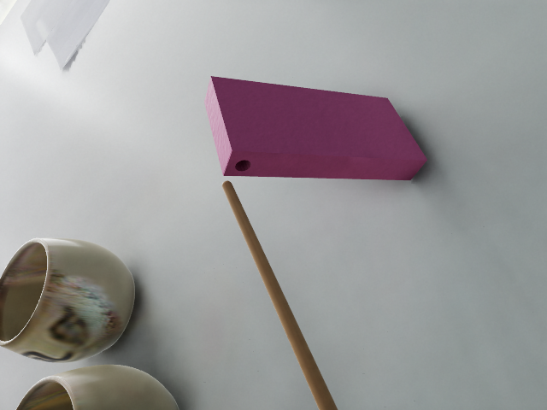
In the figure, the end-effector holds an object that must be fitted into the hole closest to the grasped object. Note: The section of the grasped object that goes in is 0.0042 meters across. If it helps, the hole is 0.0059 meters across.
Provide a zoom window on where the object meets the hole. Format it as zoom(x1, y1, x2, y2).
zoom(170, 120, 300, 250)
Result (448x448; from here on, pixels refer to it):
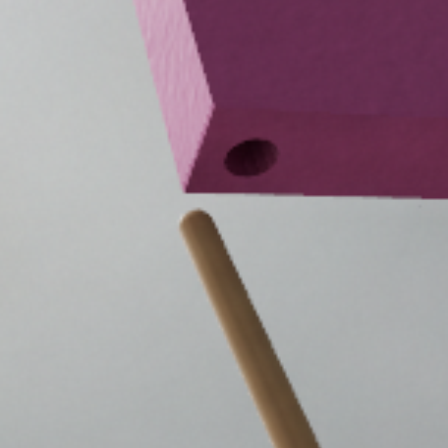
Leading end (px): (189, 212)
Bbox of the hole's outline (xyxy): [224, 138, 278, 176]
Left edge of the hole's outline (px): (224, 165)
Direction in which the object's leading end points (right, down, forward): [-0.41, -0.85, 0.32]
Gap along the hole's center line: 4.6 mm
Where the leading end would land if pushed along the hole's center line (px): (181, 180)
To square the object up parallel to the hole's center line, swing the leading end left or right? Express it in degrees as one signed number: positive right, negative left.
9
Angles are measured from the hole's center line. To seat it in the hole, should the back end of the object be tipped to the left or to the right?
left
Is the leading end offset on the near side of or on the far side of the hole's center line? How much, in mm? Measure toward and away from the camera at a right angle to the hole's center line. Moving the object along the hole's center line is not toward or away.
0.5 mm to the far side
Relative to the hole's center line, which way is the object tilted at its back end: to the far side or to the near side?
Far side
